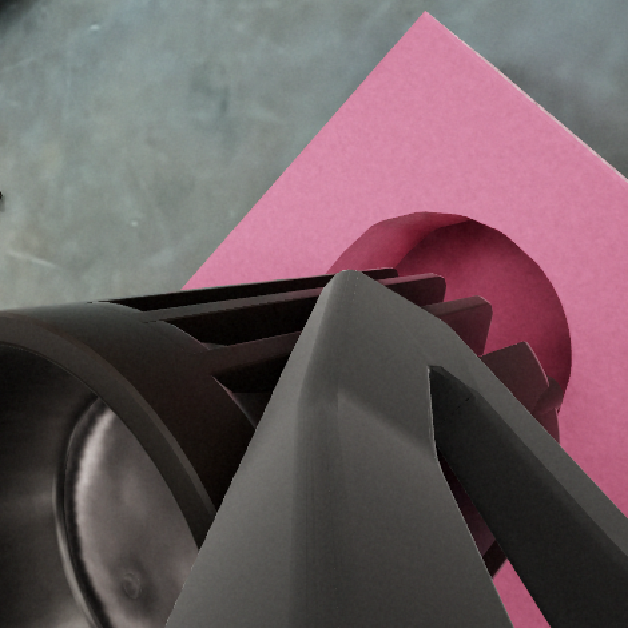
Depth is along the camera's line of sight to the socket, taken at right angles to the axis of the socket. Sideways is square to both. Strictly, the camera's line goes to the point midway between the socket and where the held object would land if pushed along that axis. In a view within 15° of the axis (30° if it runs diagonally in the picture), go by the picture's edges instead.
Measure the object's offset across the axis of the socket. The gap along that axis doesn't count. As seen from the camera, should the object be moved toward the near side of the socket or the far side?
far

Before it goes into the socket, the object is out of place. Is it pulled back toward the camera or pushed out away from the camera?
Pulled back

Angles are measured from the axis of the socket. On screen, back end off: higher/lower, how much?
Lower, 2°

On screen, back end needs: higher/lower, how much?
Higher, 2°

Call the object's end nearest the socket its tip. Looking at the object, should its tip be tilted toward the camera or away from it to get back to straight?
away

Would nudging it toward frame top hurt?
No
